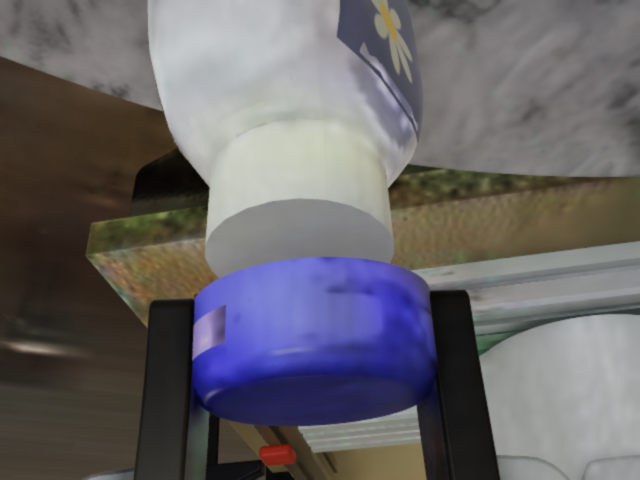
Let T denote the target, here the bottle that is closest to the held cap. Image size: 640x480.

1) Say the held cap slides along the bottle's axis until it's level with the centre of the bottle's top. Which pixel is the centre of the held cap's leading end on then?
(309, 230)
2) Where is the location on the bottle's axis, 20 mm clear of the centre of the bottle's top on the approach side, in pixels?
(303, 350)
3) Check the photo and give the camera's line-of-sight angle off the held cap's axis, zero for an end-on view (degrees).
69°
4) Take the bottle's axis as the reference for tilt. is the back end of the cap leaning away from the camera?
yes
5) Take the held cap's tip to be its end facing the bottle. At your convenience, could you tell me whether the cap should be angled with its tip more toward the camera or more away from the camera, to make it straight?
Away
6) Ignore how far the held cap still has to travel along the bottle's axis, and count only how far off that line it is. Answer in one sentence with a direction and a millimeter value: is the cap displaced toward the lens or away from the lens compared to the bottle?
It is displaced 8.4 mm toward the lens.
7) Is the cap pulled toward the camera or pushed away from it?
pulled
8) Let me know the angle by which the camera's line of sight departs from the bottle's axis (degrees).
57°
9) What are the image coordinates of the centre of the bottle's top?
(300, 255)
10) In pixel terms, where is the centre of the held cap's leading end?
(311, 302)
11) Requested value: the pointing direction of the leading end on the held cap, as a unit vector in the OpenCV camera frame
[-0.05, -0.89, 0.45]
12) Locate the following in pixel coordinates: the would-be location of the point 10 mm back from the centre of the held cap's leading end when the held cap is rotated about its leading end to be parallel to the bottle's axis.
(314, 356)
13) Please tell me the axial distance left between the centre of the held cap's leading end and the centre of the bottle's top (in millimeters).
15.0 mm
